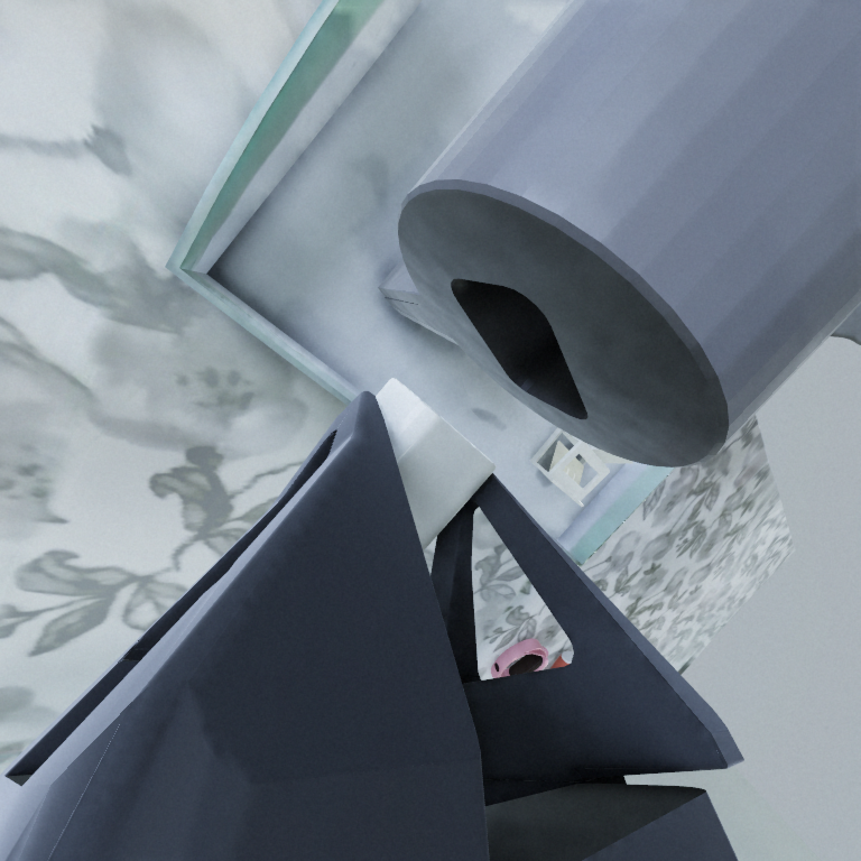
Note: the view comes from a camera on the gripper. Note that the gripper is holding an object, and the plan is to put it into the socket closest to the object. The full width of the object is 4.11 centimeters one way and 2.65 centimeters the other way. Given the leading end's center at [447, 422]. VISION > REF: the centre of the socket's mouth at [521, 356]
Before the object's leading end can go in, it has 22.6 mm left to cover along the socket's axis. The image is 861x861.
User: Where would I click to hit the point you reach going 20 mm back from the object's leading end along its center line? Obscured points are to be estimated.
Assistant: [405, 471]
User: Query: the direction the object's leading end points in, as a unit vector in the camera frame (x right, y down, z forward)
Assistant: [0.65, -0.76, -0.04]
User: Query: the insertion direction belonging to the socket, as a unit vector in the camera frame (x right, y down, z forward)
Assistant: [0.66, -0.75, -0.05]
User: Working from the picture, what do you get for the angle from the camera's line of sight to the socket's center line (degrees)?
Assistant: 71 deg
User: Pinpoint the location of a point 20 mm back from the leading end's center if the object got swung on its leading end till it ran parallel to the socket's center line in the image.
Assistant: [404, 470]
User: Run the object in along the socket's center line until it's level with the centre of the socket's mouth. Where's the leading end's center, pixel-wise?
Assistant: [496, 367]
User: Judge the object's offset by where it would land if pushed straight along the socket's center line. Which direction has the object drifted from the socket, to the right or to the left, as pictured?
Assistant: It has drifted to the left.
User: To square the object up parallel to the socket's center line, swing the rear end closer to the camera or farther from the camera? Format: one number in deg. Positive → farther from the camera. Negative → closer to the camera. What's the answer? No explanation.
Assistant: 0
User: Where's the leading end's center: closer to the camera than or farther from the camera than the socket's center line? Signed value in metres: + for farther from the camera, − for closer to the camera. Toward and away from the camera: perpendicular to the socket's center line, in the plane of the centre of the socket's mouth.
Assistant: 0.023
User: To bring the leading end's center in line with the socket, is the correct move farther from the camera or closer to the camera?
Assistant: closer
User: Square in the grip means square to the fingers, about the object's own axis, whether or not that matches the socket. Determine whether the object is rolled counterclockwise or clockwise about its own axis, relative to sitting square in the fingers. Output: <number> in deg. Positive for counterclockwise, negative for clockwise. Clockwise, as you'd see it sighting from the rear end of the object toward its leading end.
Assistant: -9
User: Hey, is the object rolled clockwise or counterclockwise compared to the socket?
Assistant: counterclockwise
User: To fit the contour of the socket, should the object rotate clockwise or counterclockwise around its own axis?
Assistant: clockwise
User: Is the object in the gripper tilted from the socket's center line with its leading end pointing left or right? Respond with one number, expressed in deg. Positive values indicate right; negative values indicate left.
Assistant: -1
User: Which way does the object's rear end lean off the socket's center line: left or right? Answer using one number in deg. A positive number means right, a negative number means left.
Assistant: 1
